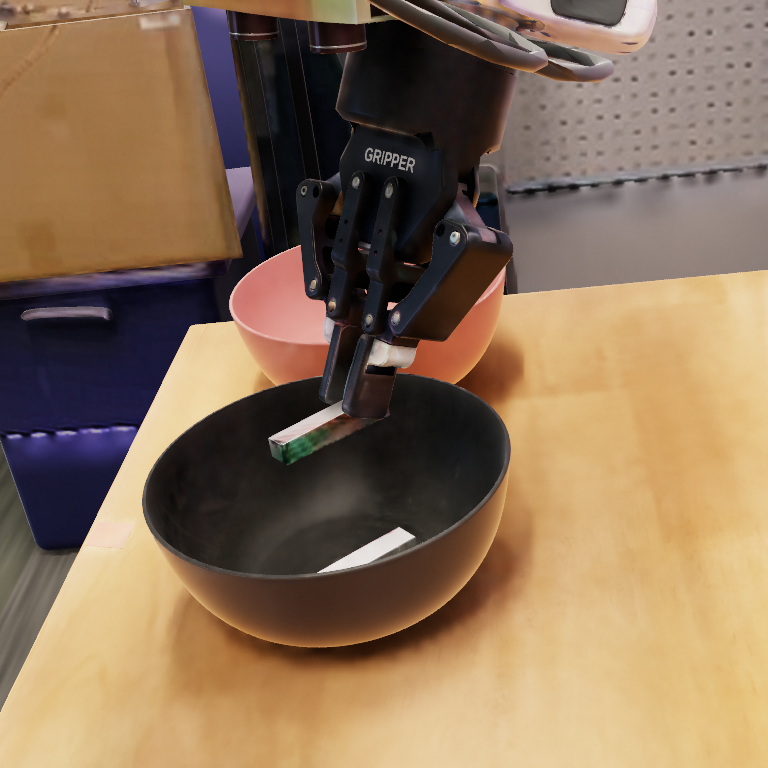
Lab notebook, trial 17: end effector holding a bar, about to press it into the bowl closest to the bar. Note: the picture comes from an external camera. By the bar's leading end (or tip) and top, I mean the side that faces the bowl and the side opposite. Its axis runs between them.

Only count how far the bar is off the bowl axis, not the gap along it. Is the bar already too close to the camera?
No
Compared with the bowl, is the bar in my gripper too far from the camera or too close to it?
It's too far from the camera.
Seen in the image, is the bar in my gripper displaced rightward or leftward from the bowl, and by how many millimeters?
Rightward, 5.2 mm
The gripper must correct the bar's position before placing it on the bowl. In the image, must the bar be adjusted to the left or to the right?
To the left
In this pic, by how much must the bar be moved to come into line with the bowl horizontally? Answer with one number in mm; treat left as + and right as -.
+5.2 mm
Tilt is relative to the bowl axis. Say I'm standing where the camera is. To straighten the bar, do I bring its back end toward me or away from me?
Toward
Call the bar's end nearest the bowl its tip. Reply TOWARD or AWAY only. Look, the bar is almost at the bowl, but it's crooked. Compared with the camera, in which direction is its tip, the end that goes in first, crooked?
TOWARD
